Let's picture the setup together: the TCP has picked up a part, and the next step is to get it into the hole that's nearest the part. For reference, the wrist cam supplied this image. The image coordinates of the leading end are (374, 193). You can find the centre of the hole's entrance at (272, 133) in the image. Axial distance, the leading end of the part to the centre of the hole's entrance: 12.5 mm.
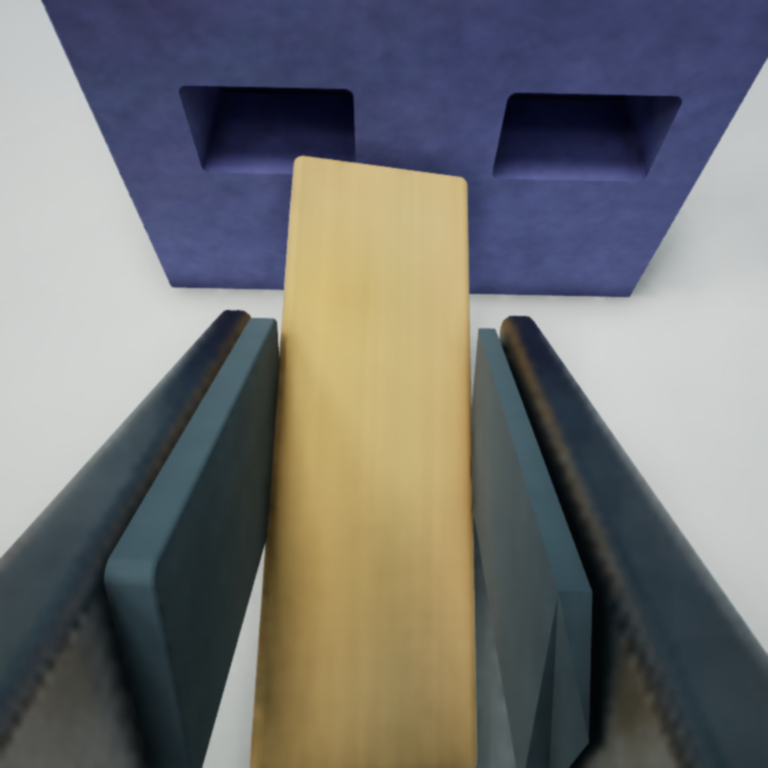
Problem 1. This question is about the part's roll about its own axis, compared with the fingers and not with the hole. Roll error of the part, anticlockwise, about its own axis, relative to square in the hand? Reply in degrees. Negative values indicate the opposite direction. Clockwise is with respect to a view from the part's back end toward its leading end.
-11.1

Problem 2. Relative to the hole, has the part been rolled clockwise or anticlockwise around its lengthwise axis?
clockwise

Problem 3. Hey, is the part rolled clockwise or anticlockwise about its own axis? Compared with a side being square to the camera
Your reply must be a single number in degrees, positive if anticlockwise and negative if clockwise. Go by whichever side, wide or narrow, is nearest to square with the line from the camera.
-9.0

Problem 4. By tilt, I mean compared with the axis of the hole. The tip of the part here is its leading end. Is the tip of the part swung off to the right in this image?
No.

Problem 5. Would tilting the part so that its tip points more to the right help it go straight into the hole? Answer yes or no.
yes

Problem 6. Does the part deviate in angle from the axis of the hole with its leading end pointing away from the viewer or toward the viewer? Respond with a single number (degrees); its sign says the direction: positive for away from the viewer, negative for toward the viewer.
-12.8

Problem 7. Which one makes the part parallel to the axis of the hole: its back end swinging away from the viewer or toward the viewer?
toward
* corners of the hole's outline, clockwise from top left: (176, 85), (353, 89), (356, 175), (203, 172)
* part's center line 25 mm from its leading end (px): (370, 350)
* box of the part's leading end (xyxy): [289, 150, 469, 228]
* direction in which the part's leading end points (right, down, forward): [0.02, -0.96, 0.28]
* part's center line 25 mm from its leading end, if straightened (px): (370, 331)
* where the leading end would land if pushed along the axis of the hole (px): (376, 136)
